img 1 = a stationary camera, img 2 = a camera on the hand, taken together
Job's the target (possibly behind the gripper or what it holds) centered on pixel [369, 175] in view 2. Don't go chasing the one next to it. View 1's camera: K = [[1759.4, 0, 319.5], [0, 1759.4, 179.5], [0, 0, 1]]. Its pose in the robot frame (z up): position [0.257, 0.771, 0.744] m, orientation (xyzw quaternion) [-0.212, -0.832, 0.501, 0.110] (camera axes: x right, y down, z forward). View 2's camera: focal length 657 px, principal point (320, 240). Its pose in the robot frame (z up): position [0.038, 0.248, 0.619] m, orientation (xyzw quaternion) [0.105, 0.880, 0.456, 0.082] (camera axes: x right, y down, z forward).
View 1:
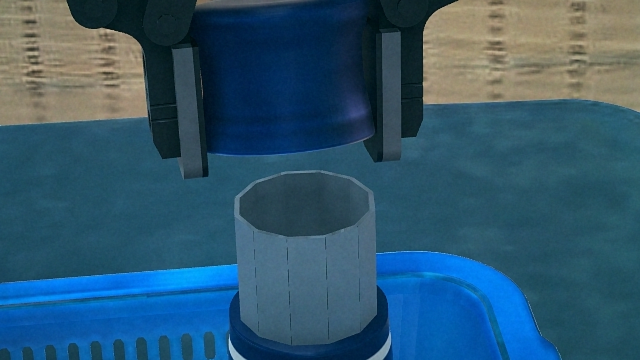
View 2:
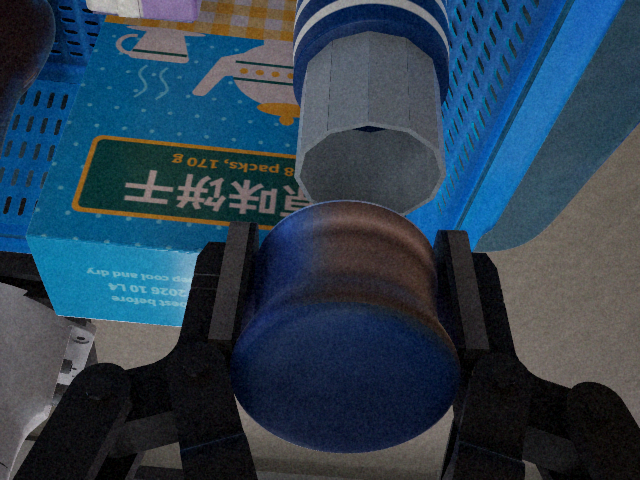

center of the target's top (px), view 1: (304, 203)
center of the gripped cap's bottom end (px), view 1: (288, 139)
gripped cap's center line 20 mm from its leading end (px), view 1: (281, 66)
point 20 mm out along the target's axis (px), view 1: (302, 140)
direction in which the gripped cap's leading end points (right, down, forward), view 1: [0.09, 0.98, 0.18]
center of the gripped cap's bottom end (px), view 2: (345, 275)
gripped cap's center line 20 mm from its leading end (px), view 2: (344, 330)
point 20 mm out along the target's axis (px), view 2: (369, 236)
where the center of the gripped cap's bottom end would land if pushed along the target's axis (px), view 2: (348, 197)
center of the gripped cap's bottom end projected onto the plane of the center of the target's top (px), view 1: (292, 222)
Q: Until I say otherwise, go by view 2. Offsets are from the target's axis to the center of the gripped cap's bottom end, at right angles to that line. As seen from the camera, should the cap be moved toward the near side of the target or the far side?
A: near
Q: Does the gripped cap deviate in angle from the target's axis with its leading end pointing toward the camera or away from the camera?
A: away
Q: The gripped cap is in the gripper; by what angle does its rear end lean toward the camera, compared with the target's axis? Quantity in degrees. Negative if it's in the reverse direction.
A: 17.9
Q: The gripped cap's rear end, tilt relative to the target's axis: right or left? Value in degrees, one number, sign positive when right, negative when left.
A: 0.9
